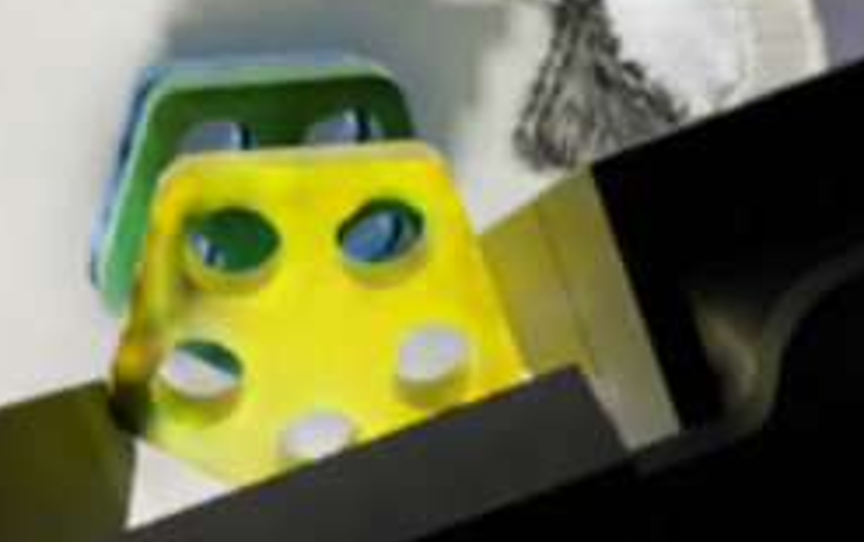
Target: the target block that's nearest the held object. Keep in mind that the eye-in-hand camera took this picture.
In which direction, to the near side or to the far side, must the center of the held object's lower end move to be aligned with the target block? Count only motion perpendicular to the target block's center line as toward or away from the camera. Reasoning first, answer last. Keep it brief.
Leading end at (312, 312), target block at (281, 232)
Gap along the axis ≈ 18.3 mm
Pushed straight on, it lands at (287, 252)
Its miss has a component of 19.8 px to the far side
Scale that way ≈ 6.0 px/mm
Offset = 19.8 / 6.0 = 3.3 mm
So: Near side
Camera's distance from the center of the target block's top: 17.4 cm
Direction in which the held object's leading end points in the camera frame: [-0.09, -0.24, 0.97]
